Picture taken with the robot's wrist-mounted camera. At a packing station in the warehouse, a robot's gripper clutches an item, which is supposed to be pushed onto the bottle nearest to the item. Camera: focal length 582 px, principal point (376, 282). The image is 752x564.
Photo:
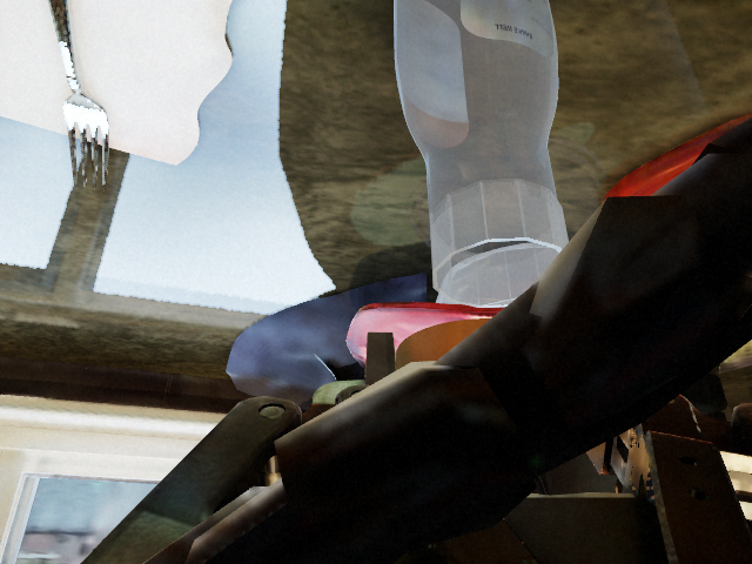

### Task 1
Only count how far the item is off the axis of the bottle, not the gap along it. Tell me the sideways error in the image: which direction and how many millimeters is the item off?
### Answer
Left, 9.7 mm

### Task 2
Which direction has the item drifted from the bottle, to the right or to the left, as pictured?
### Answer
It has drifted to the left.

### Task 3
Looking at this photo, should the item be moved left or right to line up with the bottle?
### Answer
It should be moved right.

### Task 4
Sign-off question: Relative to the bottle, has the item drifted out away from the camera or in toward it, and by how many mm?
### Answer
Out away from the camera, 4.3 mm

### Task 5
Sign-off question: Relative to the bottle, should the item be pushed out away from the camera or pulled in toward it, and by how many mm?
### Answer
In toward the camera, 4.3 mm
